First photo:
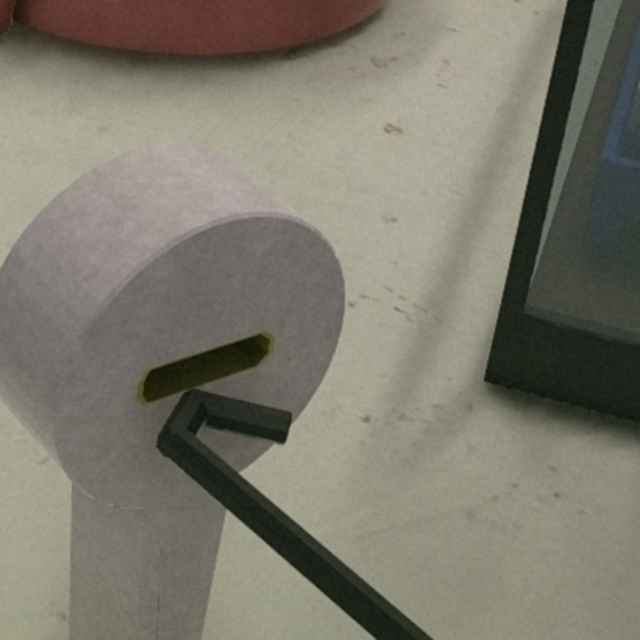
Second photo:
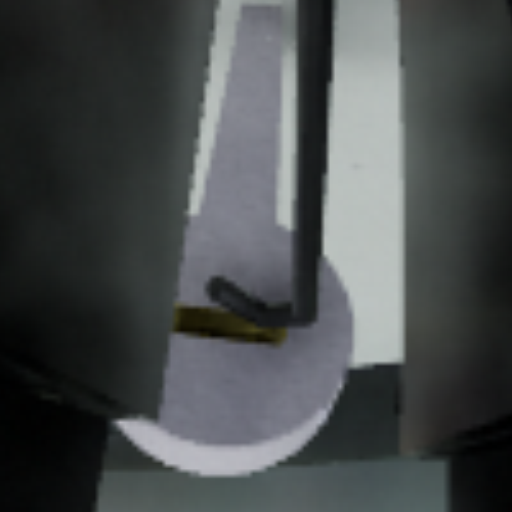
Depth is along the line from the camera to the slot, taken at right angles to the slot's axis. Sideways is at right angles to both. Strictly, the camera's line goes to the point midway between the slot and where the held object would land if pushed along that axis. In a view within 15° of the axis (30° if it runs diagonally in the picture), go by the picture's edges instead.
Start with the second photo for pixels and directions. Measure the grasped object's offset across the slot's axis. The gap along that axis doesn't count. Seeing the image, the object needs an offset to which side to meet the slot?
The left
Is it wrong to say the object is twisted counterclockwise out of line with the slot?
Yes
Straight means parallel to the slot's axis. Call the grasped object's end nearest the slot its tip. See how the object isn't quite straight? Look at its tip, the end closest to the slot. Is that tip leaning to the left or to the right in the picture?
Right
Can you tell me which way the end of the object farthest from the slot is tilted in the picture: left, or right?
Left
